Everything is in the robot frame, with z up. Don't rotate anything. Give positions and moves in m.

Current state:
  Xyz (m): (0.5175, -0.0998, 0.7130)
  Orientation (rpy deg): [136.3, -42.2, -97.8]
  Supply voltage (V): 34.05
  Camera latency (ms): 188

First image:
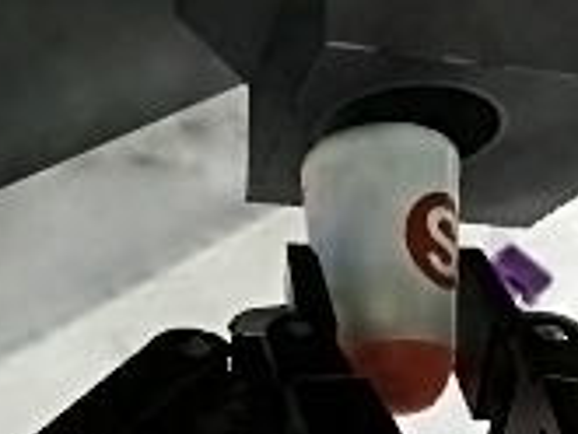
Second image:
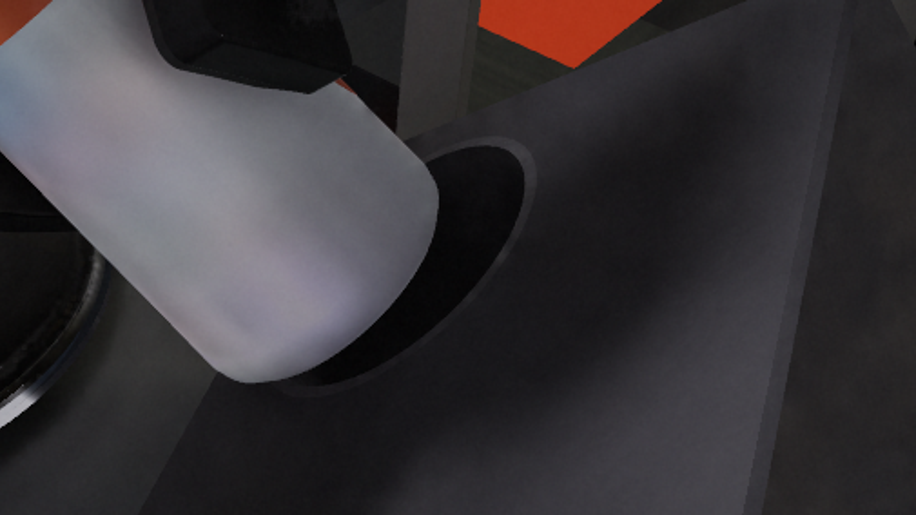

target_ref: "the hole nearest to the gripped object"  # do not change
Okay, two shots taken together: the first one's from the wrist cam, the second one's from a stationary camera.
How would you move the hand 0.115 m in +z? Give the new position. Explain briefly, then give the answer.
Now at (0.5175, -0.0998, 0.7130)
Move by (0.0000, 0.0000, 0.1150)
x: 0.5175 + 0.0000 = 0.5175
y: -0.0998 + 0.0000 = -0.0998
z: 0.7130 + 0.1150 = 0.8280
Answer: (0.5175, -0.0998, 0.8280)
